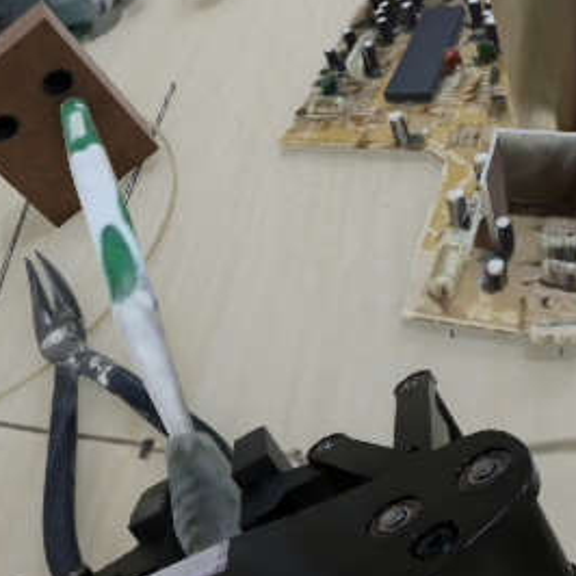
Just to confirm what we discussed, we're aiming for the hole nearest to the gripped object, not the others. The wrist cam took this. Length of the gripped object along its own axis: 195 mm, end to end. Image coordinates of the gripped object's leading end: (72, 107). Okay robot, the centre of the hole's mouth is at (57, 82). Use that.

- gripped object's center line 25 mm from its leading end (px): (81, 137)
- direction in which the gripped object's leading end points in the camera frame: [-0.29, -0.53, 0.80]
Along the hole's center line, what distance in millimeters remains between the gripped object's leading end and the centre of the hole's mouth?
Hard to tell at this size: roughly 0 to 26 mm. A closer look would help.
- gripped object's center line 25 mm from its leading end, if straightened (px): (79, 132)
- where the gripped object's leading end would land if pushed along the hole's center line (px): (70, 97)
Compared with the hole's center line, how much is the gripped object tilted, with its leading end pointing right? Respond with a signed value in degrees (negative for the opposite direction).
-1
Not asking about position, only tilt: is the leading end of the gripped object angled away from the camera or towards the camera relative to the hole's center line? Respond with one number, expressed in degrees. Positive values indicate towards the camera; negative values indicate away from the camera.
5
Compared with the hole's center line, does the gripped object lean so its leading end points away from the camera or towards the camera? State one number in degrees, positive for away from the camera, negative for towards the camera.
-5
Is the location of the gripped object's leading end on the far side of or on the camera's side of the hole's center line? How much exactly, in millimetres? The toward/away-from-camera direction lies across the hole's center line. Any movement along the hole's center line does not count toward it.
7.9 mm to the far side
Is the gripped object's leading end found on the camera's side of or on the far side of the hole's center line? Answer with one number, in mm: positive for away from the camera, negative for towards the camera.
7.9
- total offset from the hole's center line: 8.7 mm
